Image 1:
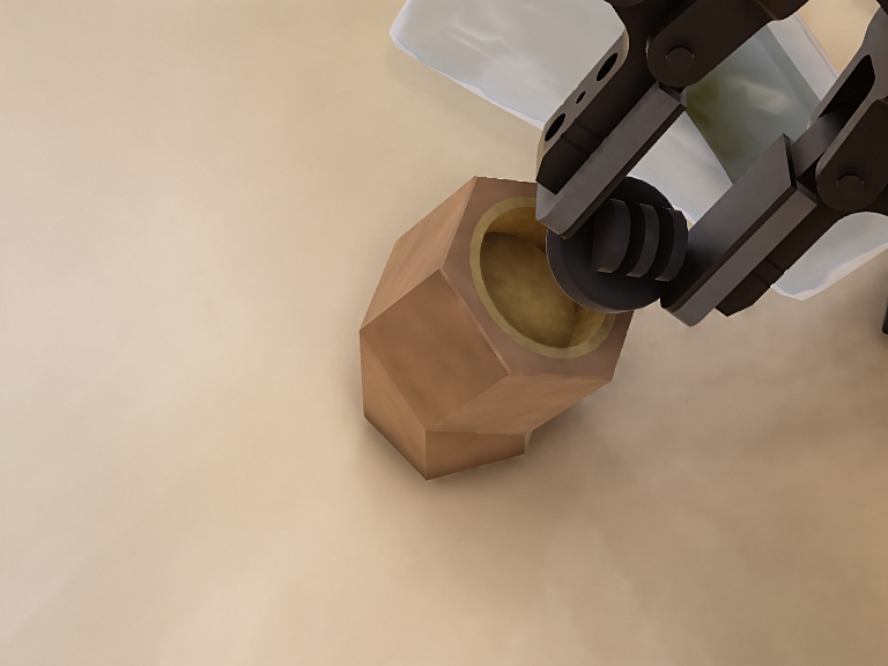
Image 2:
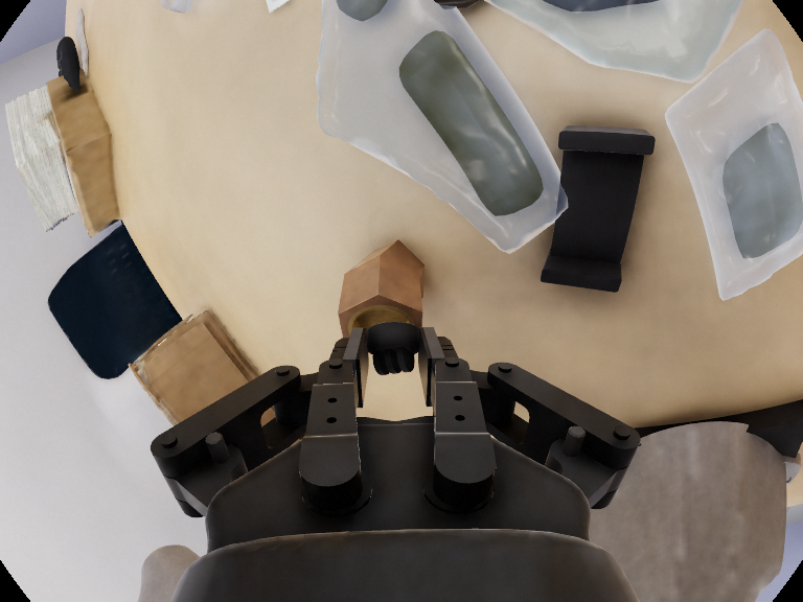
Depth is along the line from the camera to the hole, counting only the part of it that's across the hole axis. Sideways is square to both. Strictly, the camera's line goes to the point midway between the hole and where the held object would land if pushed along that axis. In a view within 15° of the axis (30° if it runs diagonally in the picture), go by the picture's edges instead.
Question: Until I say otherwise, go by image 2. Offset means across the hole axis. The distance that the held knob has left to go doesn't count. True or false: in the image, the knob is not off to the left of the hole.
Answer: True
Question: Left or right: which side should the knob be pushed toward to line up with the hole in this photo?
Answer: left
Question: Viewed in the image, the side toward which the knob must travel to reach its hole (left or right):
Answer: Left
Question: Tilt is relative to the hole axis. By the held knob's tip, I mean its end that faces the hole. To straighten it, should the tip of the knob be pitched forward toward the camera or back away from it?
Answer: The tip should be pitched back away from the camera.
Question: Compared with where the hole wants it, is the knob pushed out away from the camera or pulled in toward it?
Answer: Pulled in
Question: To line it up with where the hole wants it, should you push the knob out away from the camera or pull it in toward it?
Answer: Push out
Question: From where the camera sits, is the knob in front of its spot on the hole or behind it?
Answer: in front
